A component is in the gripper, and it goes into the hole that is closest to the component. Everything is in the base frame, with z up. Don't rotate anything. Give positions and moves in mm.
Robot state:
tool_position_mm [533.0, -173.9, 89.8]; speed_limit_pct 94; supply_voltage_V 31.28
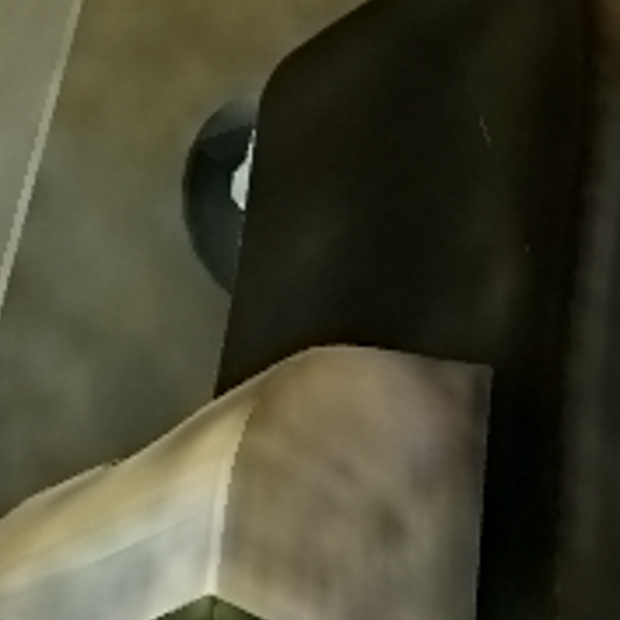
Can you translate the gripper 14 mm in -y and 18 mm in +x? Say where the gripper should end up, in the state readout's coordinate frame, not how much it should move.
[551.0, -187.9, 89.8]
